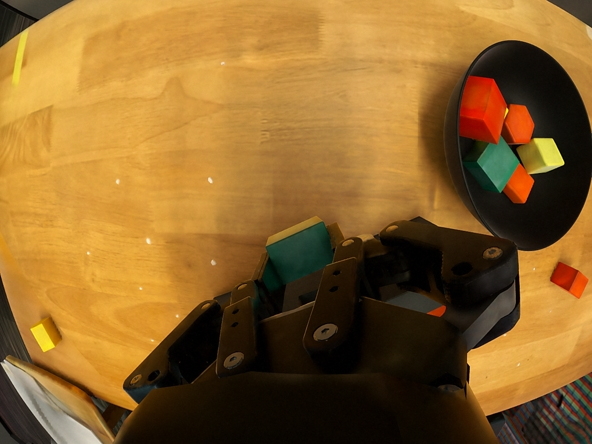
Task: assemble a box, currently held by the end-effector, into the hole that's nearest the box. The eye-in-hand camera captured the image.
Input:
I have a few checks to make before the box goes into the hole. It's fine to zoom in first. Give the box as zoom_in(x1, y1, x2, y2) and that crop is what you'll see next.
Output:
zoom_in(240, 200, 380, 340)
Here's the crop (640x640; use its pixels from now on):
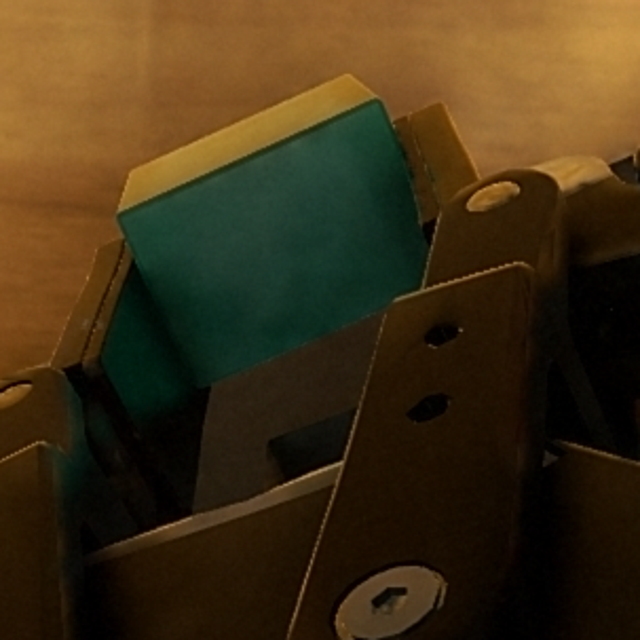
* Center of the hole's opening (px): (382, 449)
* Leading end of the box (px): (315, 301)
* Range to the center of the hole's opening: 17.7 cm
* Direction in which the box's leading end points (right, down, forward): [0.41, 0.90, 0.12]
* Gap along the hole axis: 24.2 mm
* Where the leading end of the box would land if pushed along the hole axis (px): (384, 452)
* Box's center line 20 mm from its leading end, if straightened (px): (254, 165)
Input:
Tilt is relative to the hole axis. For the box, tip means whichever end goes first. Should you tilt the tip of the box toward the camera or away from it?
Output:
away
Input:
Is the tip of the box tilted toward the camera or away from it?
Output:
toward
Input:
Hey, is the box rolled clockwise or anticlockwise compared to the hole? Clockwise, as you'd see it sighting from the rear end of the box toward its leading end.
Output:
Anticlockwise
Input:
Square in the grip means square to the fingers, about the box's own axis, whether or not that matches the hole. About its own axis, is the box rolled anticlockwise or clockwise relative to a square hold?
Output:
Anticlockwise
